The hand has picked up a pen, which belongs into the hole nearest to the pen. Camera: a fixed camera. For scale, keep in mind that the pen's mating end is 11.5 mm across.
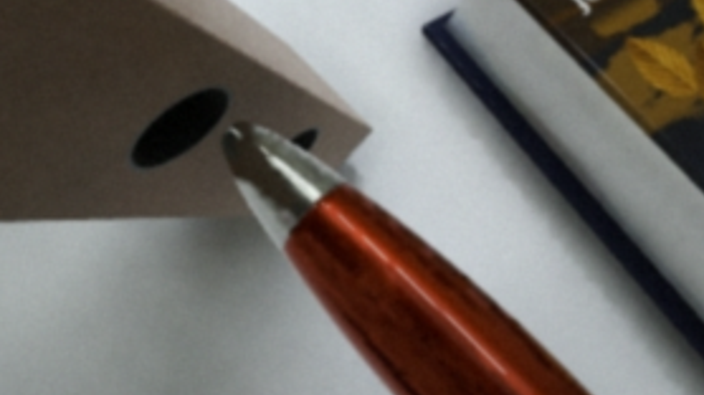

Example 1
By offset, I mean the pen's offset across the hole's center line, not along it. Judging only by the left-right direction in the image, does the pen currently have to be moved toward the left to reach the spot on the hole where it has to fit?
Yes
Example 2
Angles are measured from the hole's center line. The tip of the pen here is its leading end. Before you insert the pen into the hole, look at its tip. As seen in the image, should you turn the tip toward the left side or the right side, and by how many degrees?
The right side, 2 degrees
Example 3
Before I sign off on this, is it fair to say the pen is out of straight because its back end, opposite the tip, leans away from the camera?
No
